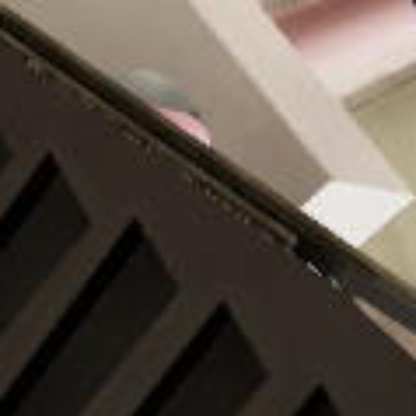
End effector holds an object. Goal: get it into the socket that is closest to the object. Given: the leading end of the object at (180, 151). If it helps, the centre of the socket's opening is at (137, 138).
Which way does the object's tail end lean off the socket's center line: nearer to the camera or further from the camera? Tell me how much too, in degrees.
Unclear from this view: probably between 26° nearer and 11° further. I'd look again from closer, or from another side.
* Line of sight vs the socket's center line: 19°
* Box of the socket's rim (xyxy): [74, 71, 201, 206]
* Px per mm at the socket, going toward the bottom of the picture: 16.2
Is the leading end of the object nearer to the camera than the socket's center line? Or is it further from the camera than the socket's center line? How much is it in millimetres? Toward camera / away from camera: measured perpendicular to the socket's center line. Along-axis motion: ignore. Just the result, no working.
Nearer, 4.8 mm
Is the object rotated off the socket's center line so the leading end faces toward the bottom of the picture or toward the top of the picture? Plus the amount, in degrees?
Unclear from this view: probably between 24° up and 13° down. I'd look again from closer, or from another side.
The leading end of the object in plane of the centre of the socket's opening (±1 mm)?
No
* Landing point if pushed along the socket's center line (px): (208, 156)
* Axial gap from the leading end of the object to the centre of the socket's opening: 5.9 mm
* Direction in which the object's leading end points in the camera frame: [0.34, 0.24, 0.91]
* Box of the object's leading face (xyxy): [146, 114, 214, 188]
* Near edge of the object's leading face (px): (214, 158)
